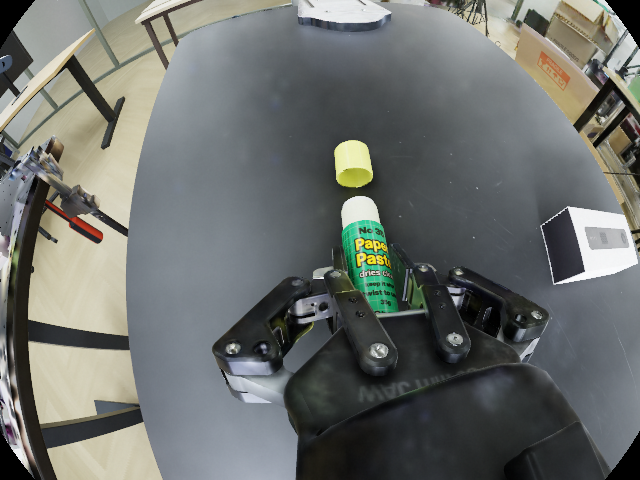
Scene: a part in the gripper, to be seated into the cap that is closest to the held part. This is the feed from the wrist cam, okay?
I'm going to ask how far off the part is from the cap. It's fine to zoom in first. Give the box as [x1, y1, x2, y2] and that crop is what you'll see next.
[230, 140, 460, 370]
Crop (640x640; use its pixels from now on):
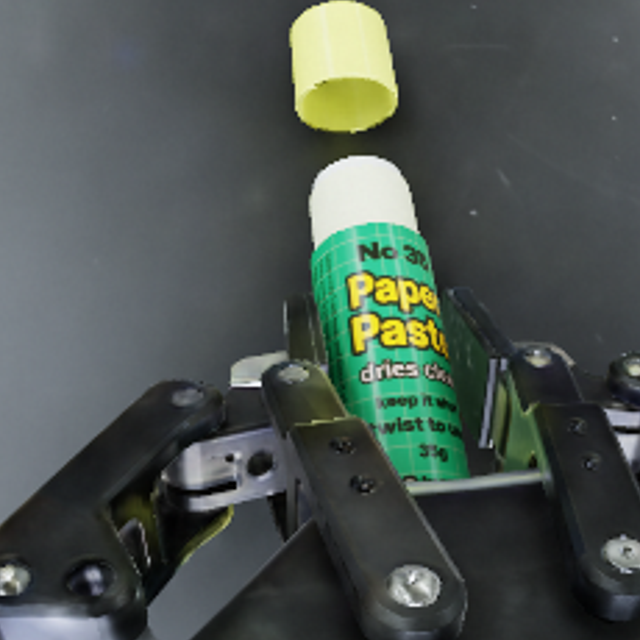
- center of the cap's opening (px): (347, 105)
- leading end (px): (357, 186)
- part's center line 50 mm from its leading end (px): (382, 347)
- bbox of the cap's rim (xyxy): [301, 78, 393, 129]
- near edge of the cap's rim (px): (343, 77)
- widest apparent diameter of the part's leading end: 90 px
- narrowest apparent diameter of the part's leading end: 59 px
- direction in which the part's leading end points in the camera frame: [-0.03, -0.82, 0.56]
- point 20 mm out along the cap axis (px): (354, 163)
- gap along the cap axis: 29.4 mm
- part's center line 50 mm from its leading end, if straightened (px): (375, 365)
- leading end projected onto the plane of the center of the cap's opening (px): (347, 98)

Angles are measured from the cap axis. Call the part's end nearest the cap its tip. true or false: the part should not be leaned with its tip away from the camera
true

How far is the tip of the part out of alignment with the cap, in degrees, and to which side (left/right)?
2 degrees, left

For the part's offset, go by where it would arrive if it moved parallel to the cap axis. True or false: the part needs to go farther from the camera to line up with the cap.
True
